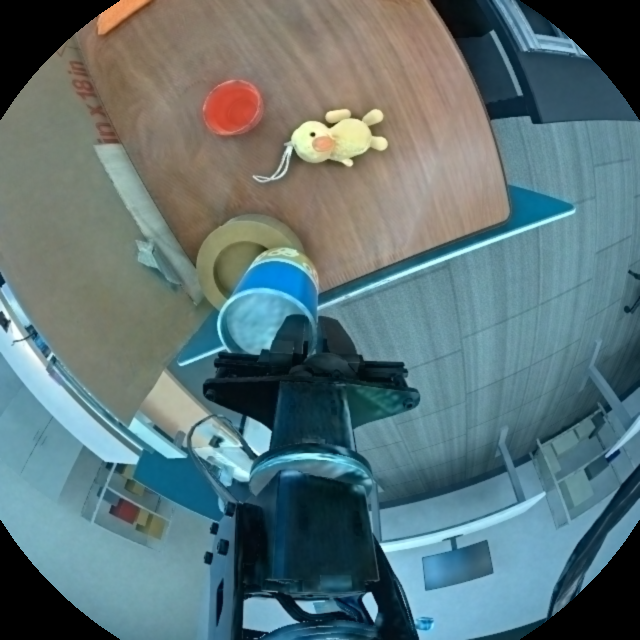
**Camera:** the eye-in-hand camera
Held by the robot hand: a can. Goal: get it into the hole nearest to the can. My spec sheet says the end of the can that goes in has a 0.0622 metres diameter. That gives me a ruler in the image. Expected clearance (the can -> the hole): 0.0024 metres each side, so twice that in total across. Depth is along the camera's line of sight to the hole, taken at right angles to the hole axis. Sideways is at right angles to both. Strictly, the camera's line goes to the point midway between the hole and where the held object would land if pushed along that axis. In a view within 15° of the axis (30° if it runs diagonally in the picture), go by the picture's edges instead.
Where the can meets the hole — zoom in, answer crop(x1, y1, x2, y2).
crop(130, 150, 350, 370)
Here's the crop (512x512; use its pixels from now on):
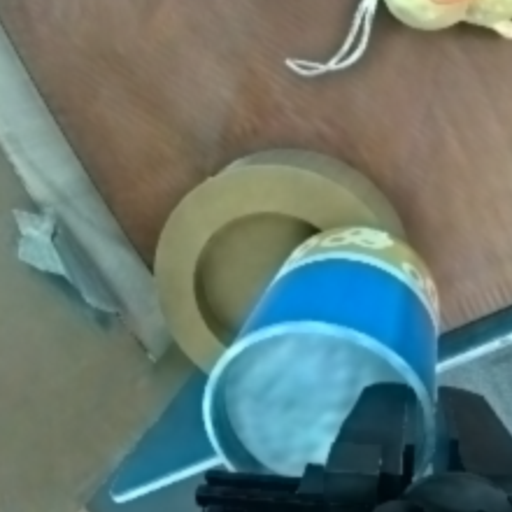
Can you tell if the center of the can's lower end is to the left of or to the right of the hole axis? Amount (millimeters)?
30.4 mm right
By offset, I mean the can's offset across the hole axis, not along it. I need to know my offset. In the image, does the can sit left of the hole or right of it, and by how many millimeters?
Right of it, 30.4 mm
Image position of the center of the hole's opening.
(273, 295)
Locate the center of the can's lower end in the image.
(356, 304)
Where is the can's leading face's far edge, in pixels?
(323, 366)
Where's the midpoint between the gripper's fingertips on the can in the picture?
(425, 423)
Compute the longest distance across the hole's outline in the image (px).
170
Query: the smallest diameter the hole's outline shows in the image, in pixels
150
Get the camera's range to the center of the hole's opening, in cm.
23.7 cm
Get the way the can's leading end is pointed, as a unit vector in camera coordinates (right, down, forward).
[0.02, -0.56, 0.83]
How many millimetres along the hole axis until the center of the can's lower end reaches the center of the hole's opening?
2.7 mm
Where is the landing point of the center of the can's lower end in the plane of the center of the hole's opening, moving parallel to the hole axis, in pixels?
(357, 301)
